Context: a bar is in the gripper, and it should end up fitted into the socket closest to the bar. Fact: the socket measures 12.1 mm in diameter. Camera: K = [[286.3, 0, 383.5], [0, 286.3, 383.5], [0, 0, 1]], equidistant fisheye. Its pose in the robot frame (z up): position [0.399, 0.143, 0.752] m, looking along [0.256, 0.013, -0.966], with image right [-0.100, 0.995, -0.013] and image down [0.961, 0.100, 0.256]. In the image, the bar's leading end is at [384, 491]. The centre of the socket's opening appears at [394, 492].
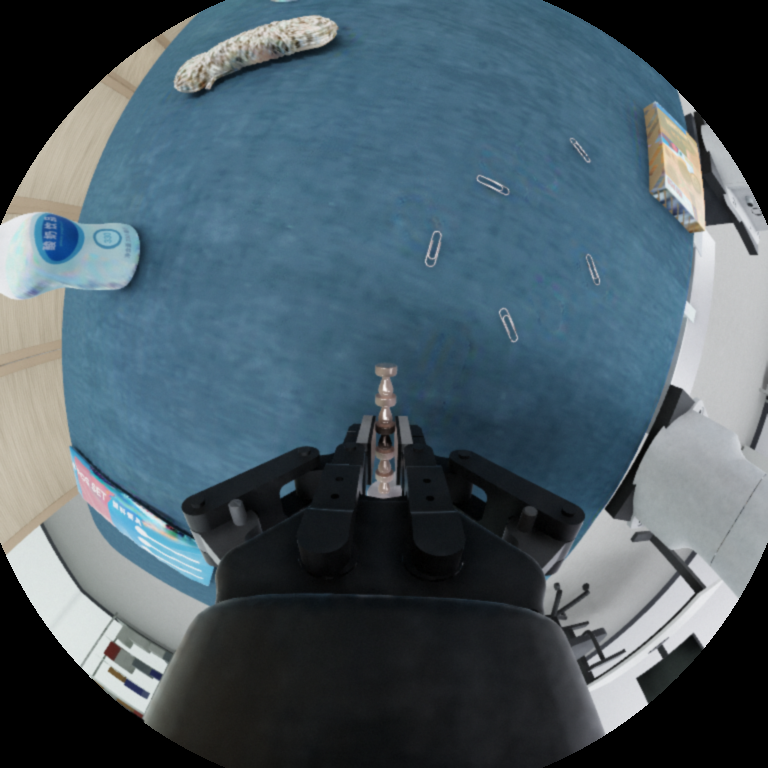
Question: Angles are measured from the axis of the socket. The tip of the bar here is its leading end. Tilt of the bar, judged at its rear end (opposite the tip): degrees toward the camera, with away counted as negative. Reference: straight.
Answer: 3°
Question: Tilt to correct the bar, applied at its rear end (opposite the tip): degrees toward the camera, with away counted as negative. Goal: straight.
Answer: -3°
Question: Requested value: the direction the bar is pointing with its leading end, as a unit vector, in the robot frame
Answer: [0.99, 0.09, -0.06]
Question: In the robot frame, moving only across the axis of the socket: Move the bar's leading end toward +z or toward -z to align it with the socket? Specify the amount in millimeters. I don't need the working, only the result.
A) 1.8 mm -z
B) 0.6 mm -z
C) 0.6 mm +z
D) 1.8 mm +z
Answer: A
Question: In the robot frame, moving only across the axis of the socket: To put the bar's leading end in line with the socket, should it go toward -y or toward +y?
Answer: +y
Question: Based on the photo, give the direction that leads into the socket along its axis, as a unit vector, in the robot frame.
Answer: [1.00, 0.09, 0.00]
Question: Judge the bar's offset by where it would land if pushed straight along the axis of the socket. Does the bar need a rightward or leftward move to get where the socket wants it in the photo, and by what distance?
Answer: Rightward, 6.5 mm
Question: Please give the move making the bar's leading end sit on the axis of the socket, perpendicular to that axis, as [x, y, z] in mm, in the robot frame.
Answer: [-0.6, 6.5, -1.8]
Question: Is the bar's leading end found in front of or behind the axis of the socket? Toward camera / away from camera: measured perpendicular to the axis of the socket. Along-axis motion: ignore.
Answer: in front
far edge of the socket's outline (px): [394, 486]
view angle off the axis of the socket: 54 degrees
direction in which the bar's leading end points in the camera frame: [-0.01, 0.95, 0.31]
